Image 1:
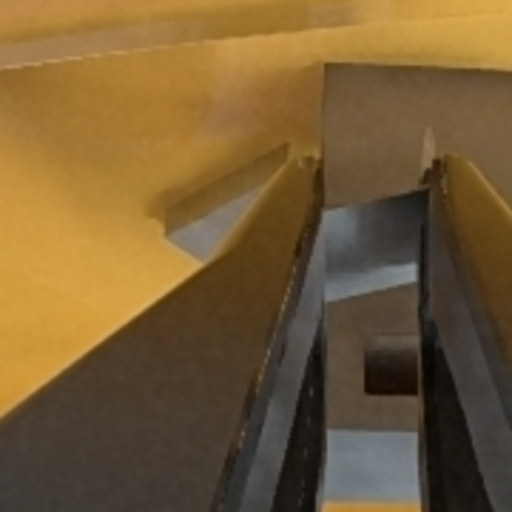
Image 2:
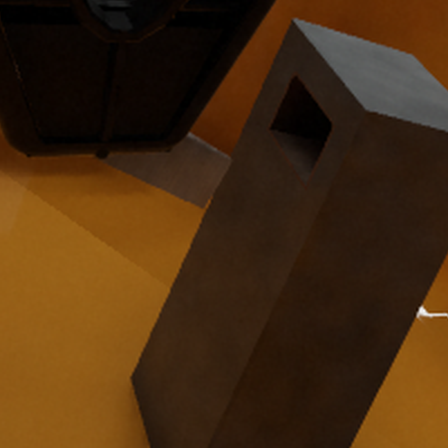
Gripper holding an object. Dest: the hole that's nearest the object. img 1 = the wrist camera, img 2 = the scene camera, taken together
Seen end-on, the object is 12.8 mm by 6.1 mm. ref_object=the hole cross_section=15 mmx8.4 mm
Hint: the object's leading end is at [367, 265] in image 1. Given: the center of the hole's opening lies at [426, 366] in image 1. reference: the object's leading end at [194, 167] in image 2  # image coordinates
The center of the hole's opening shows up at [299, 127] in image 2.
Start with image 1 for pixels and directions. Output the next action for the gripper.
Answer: Tilt the object's rear end 15 deg further from the camera, pivoting on its leading end. Roll it 15 deg clockwise, as seen from its rear end. Move the object 8.3 mm to the right and 3.5 mm nearer to the camera. Then guide it straight in.
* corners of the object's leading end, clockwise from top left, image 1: [306, 253], [415, 228], [429, 277], [319, 303]
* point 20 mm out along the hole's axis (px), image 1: [443, 270]
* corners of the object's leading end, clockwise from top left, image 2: [186, 129], [233, 159], [203, 209], [158, 175]
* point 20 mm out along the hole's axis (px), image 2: [143, 89]
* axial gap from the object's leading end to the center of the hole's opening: 13.9 mm
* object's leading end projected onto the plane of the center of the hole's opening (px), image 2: [304, 190]
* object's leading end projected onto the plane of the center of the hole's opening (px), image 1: [361, 331]
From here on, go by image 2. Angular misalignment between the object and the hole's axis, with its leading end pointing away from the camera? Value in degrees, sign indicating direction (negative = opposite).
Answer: 8
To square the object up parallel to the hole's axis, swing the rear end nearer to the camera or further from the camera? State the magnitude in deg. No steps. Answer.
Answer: further, 8 deg
